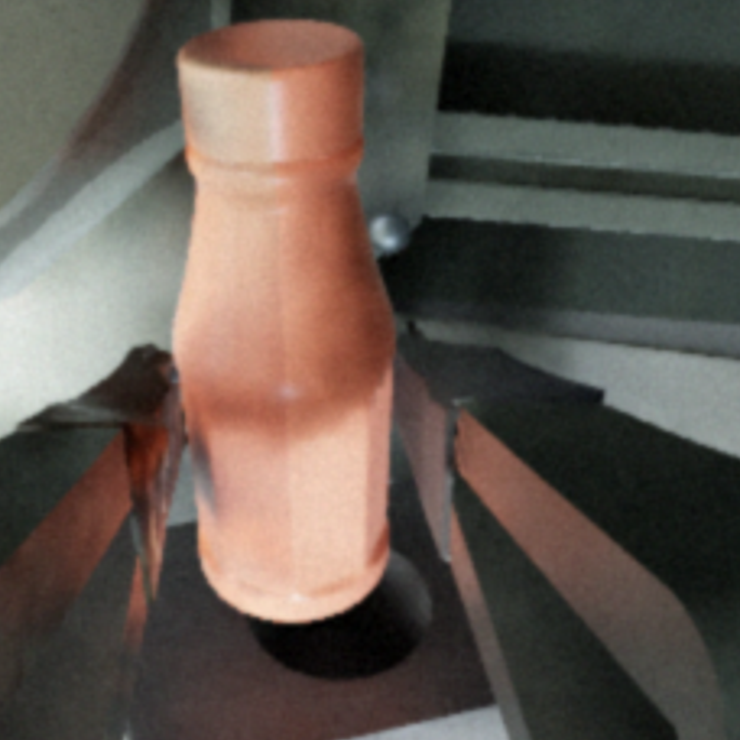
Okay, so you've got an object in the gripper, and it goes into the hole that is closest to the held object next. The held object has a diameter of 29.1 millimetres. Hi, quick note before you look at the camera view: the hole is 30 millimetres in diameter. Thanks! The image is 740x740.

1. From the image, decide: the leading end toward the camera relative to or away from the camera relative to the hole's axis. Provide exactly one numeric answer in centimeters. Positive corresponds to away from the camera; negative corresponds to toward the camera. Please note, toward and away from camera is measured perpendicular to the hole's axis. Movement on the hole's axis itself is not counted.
0.0
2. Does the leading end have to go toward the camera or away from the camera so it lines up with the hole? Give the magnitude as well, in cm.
0.0 cm
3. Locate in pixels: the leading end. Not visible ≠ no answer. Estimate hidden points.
(294, 552)
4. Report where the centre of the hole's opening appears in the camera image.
(337, 602)
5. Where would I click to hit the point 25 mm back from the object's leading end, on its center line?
(287, 427)
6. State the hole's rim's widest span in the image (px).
185
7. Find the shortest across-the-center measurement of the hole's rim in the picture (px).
144
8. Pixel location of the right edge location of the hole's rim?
(430, 600)
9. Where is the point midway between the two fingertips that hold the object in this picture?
(286, 373)
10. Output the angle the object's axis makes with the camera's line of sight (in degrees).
43
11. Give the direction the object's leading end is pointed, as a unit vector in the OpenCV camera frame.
[0.06, 0.78, 0.62]
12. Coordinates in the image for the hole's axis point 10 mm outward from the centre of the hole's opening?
(337, 559)
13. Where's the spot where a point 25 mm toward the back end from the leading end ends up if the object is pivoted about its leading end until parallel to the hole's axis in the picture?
(288, 427)
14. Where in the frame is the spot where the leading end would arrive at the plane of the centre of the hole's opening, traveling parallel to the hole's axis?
(296, 600)
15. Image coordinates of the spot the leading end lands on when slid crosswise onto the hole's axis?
(337, 554)
